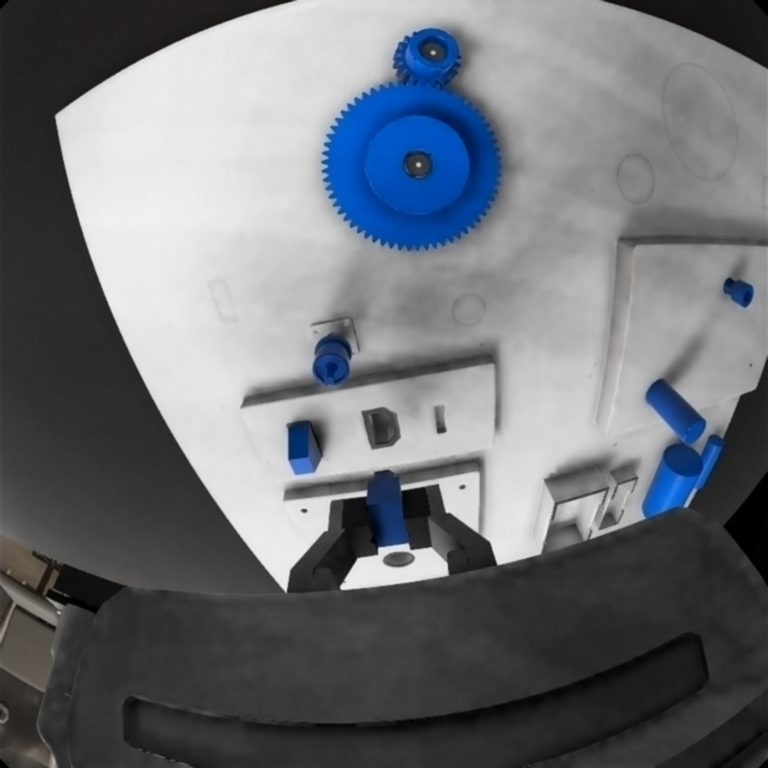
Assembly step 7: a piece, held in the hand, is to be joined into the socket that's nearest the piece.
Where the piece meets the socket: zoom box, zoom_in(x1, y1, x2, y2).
zoom_in(270, 380, 470, 580)
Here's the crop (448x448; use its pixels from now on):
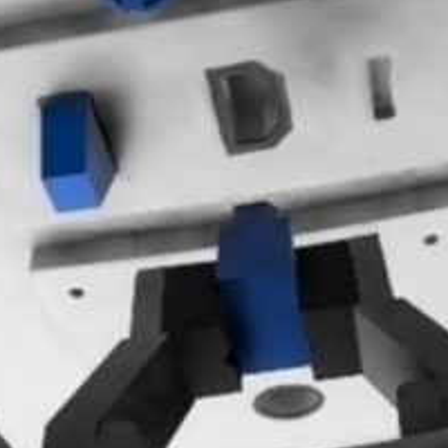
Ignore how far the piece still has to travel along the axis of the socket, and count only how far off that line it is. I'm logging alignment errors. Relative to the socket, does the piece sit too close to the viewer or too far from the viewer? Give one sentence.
It sits too far from the viewer.
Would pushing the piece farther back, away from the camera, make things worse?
Yes
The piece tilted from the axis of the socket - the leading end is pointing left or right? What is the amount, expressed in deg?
1 degree right
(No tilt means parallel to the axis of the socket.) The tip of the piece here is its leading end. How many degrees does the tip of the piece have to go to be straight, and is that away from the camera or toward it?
15°, toward the camera
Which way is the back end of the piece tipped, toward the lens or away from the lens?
Toward the lens
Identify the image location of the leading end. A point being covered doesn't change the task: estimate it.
(262, 238)
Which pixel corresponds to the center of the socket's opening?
(252, 109)
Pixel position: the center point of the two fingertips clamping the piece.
(263, 273)
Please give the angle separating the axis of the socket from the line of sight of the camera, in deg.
39
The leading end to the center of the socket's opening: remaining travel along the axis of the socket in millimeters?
27.4 mm
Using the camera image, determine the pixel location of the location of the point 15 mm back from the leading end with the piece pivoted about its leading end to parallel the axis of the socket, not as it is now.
(268, 300)
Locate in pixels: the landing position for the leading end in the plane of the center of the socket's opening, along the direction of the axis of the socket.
(254, 143)
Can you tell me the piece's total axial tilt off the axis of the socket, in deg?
15
